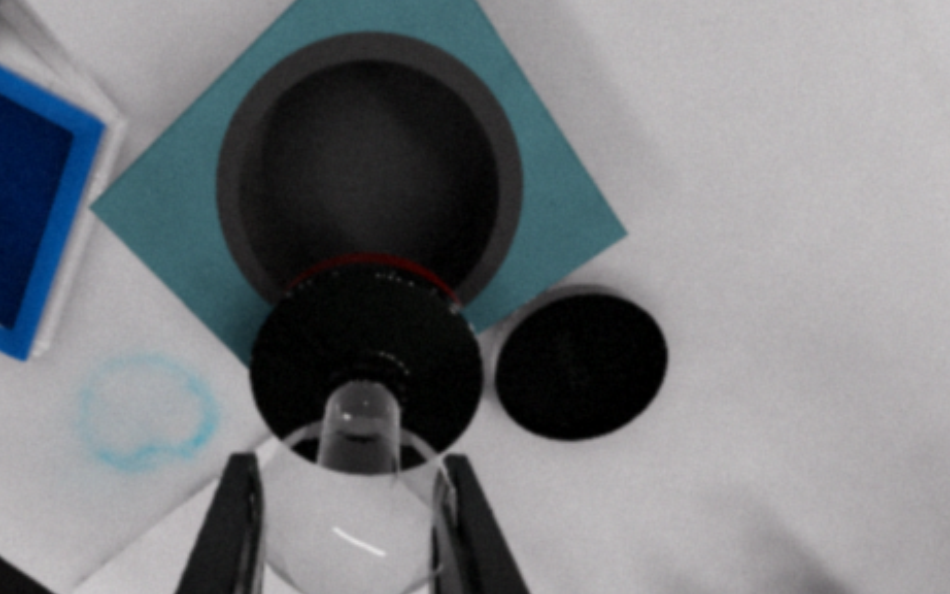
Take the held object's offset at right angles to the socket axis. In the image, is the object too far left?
No

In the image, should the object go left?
Yes

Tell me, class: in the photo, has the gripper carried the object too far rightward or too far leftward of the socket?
It has carried it too far rightward.

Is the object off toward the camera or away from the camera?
away from the camera

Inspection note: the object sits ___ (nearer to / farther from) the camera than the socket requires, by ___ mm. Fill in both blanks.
Farther from, 34.3 mm

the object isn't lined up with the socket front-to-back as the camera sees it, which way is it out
back, away from the camera
